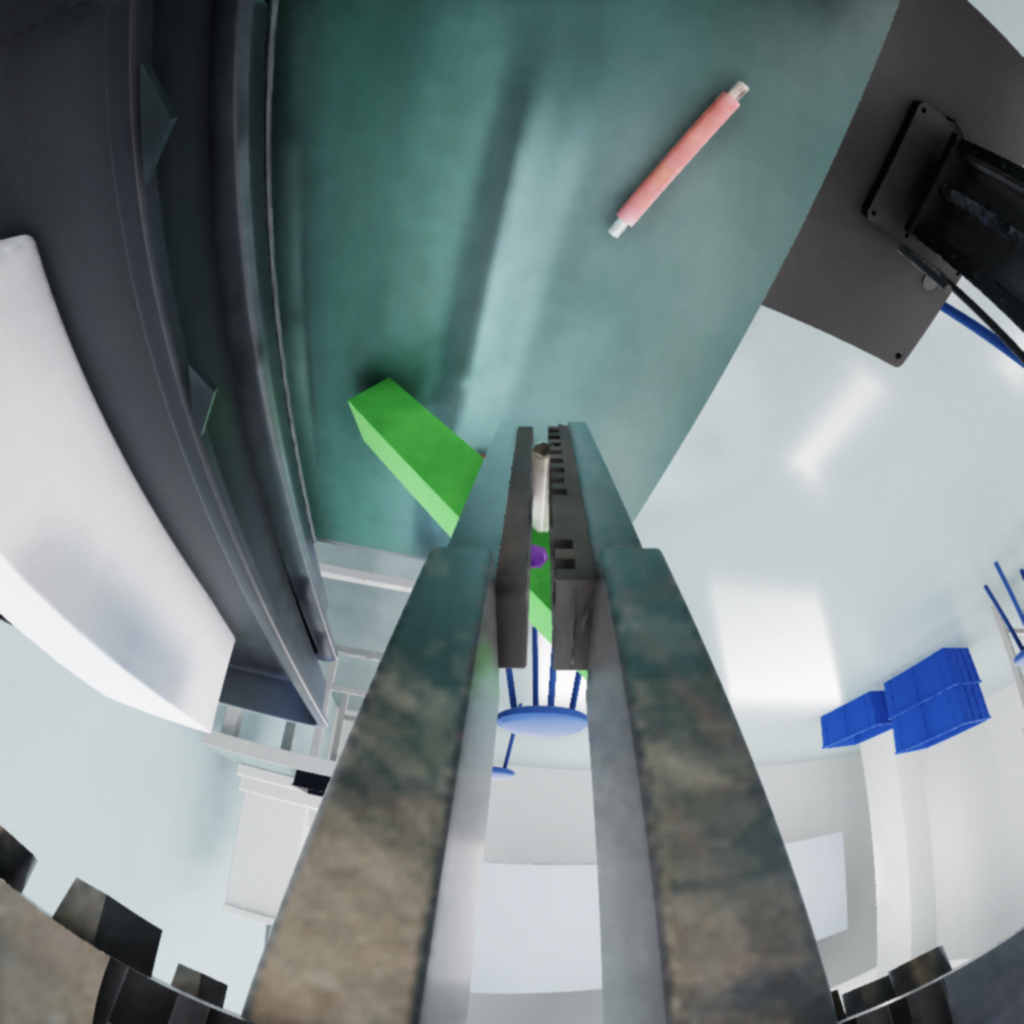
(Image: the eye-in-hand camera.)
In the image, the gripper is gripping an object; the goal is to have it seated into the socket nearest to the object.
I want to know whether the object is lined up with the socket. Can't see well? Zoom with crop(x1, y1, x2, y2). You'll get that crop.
crop(440, 410, 640, 610)
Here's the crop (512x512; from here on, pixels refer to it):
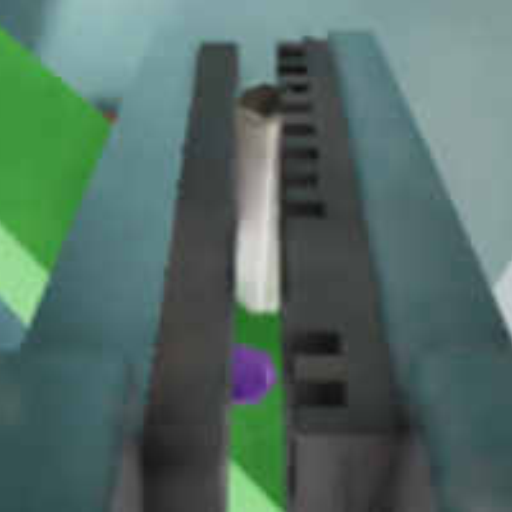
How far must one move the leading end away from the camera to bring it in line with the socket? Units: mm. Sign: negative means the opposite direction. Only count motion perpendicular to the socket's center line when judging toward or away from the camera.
-3.5
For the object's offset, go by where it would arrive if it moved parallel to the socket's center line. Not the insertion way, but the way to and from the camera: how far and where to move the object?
3.5 mm closer to the camera
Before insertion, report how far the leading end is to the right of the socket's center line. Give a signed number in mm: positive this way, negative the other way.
2.4
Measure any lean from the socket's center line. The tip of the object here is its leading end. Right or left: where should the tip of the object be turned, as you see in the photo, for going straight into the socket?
right
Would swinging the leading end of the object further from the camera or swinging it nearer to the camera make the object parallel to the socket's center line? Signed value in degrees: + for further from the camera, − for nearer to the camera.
-1.1
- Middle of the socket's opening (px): [240, 375]
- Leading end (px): [261, 293]
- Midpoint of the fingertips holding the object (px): [263, 110]
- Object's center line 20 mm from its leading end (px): [264, 112]
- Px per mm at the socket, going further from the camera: 10.3
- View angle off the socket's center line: 34.2°
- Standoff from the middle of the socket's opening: 5.9 mm
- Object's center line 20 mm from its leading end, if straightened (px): [245, 109]
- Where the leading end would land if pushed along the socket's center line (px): [265, 337]
